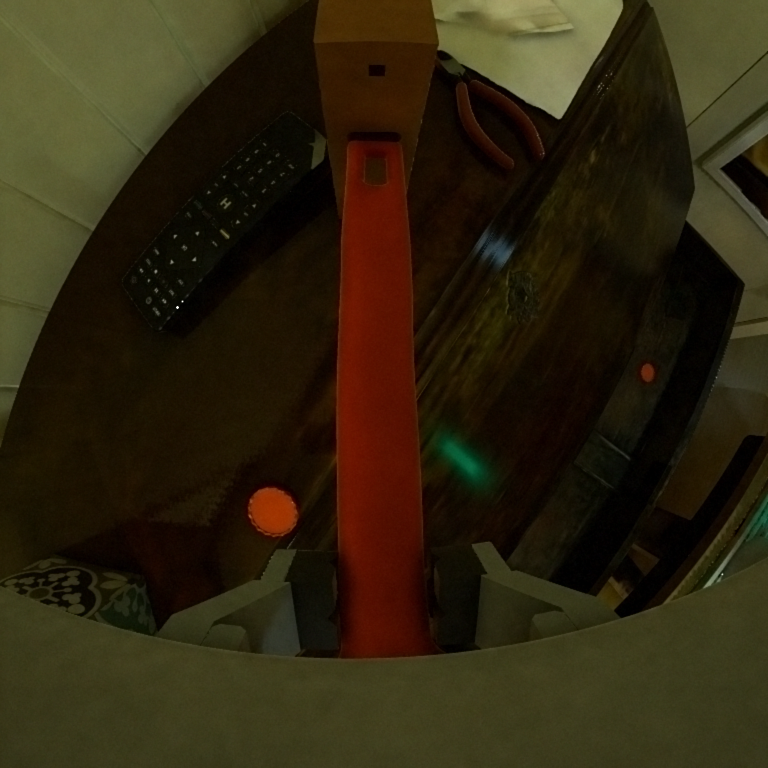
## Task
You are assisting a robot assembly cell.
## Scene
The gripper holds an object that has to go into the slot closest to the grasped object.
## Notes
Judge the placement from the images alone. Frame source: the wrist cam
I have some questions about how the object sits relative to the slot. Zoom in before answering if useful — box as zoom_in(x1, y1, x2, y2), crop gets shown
zoom_in(260, 120, 500, 360)
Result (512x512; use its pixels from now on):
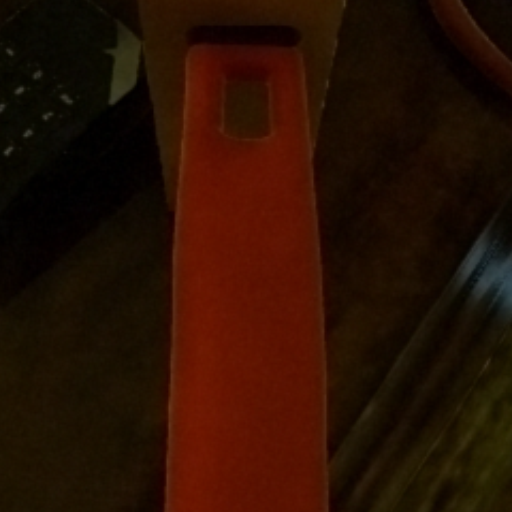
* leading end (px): x=244, y=53
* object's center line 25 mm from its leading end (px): x=246, y=125

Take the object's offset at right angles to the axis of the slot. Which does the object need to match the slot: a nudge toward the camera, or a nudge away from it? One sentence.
It needs a nudge away from the camera.

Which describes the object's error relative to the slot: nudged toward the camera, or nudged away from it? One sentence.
It's nudged toward the camera.
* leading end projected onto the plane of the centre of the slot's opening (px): x=244, y=24

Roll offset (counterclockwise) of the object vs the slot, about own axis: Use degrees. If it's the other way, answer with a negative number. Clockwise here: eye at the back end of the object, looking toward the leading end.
-2
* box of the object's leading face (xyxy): [188, 40, 301, 66]
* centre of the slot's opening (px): x=243, y=36

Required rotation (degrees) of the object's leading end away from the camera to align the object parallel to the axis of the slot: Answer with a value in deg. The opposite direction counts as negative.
-22

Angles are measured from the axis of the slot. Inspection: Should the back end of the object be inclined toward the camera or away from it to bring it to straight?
The back end should be inclined 22° away from the camera.
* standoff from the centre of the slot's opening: 8 mm
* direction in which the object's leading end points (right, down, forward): [-0.03, -0.92, 0.40]
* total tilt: 22°
